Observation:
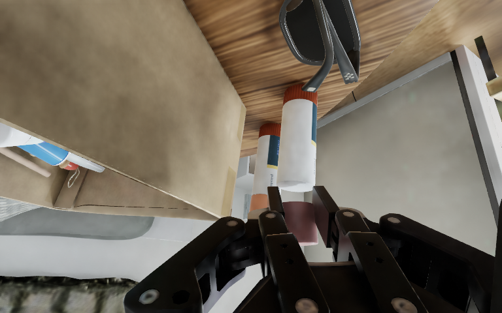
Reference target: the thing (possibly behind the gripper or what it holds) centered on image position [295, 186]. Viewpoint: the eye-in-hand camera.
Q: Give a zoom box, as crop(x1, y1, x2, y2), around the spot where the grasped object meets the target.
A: crop(240, 160, 340, 260)
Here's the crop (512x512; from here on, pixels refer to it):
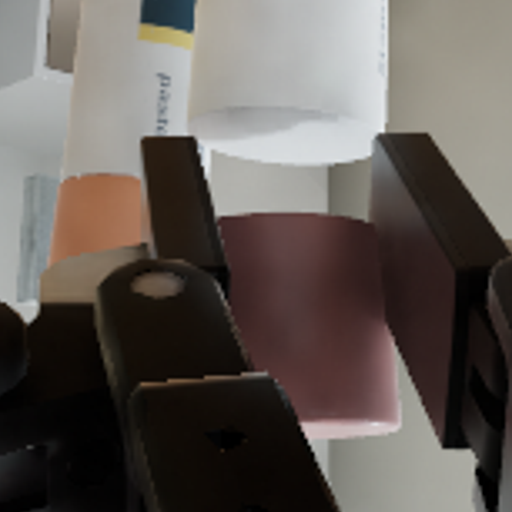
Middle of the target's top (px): [283, 137]
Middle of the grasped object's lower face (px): [277, 236]
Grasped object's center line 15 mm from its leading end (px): [282, 353]
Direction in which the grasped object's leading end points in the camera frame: [0.02, -0.92, 0.39]
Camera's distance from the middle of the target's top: 18.6 cm
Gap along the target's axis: 14.3 mm
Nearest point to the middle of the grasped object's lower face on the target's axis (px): [277, 240]
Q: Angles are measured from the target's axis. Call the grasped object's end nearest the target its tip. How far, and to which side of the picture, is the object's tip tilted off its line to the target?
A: 6° to the left
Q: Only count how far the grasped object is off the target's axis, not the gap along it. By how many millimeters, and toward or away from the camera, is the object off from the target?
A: 2.6 mm toward the camera.
